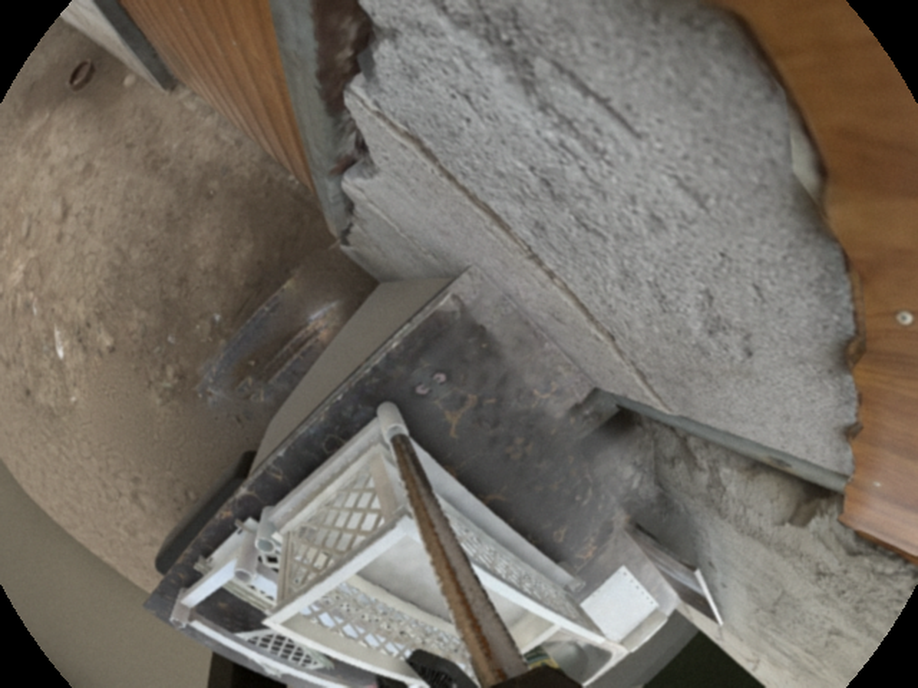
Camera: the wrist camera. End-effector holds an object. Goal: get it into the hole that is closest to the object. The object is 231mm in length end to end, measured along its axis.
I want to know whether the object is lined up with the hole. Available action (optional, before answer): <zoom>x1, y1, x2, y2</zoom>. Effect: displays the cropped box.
<zoom>310, 350, 460, 500</zoom>
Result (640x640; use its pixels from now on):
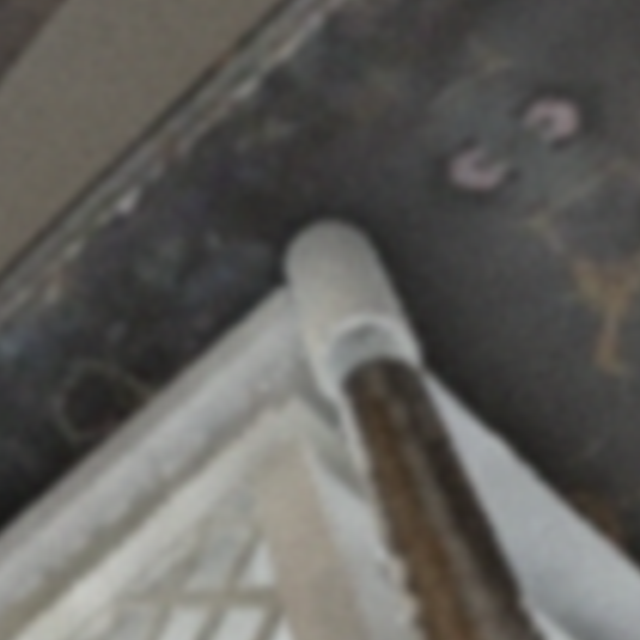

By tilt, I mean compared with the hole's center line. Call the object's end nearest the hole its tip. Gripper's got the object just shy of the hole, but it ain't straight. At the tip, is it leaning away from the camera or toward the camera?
Away

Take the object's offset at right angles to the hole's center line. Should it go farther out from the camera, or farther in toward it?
Farther out from the camera, 6 mm.

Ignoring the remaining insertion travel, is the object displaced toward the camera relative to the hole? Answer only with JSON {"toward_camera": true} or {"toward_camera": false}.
{"toward_camera": true}

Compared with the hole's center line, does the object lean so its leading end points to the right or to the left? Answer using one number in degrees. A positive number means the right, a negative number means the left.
0
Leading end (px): [383, 397]
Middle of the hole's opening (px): [367, 362]
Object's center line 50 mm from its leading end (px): [435, 533]
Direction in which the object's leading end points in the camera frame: [-0.30, -0.13, 0.95]
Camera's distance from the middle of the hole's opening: 29.2 cm

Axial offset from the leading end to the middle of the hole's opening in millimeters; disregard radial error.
Can't tell exactly at this size: probably 2 to 32 mm. A closer look would help.
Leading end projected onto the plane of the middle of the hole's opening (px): [358, 333]
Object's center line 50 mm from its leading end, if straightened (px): [443, 548]
